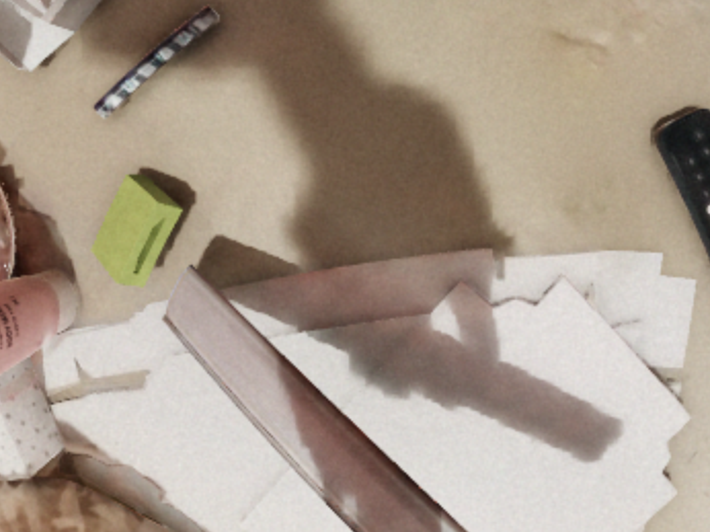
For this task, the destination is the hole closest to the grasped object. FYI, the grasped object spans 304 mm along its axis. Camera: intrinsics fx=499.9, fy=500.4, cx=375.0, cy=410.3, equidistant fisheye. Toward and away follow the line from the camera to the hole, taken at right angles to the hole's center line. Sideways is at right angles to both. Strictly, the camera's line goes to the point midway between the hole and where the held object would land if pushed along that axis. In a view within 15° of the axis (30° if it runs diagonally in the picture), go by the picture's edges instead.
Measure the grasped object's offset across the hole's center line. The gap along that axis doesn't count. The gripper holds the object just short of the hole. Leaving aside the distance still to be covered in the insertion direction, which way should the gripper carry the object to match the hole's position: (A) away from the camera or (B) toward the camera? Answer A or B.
B

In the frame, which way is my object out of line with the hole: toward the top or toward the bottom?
bottom

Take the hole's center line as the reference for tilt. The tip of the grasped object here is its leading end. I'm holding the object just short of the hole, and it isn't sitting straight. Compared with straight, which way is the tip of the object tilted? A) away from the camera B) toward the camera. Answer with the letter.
A
